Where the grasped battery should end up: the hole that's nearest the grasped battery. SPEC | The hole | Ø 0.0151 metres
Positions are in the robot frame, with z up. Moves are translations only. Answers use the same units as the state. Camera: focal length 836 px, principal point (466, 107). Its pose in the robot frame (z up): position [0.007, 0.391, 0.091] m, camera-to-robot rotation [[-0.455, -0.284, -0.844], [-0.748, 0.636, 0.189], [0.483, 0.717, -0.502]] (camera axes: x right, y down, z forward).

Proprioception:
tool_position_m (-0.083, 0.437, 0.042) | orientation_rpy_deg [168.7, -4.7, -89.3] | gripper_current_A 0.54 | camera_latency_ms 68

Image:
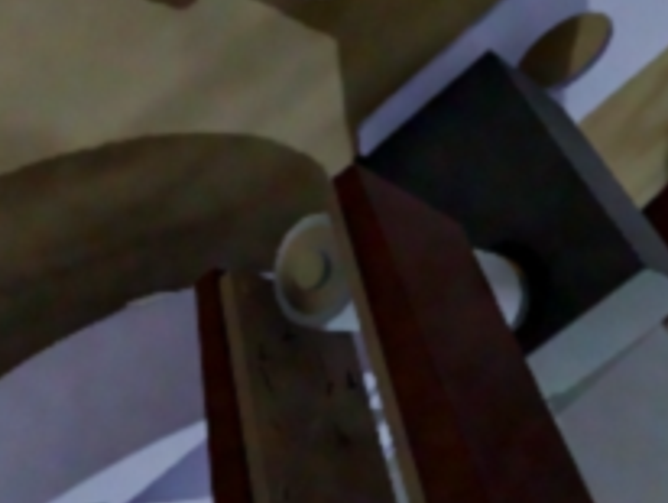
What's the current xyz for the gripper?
(-0.083, 0.437, 0.042)
